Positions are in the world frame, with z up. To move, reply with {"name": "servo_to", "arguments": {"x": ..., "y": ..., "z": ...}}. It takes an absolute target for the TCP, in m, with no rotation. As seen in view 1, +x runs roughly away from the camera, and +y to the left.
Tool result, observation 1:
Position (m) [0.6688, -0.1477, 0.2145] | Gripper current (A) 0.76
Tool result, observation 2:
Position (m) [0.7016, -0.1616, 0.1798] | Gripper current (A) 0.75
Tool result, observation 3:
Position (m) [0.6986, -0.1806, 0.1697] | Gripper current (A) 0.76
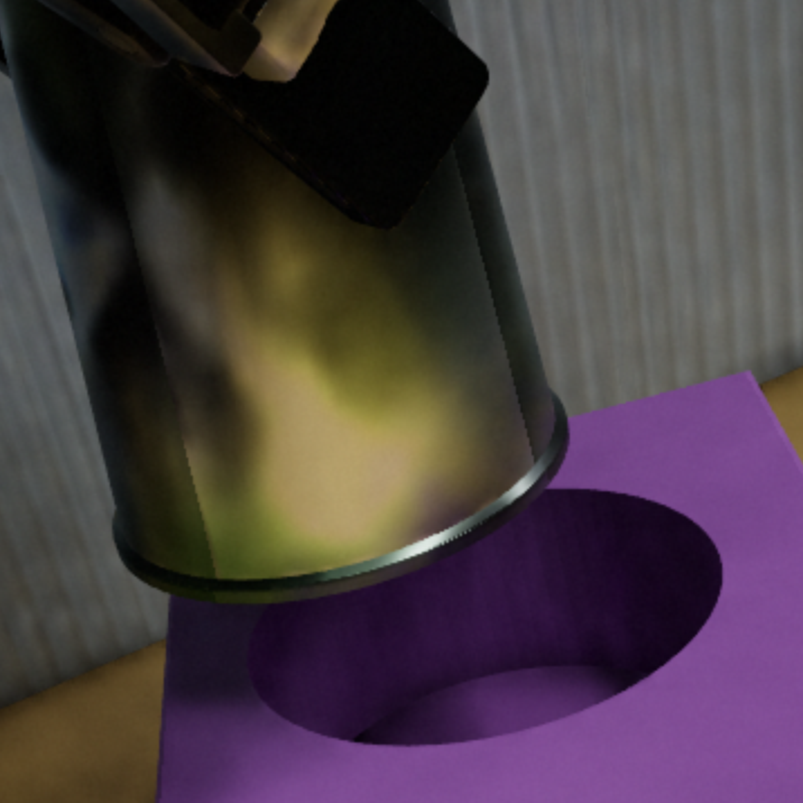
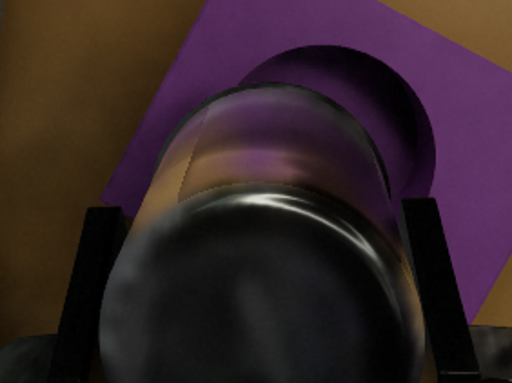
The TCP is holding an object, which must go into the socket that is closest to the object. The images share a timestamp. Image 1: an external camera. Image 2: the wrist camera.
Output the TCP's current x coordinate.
0.6986 m
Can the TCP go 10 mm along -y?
{"name": "servo_to", "arguments": {"x": 0.6986, "y": -0.1906, "z": 0.1697}}
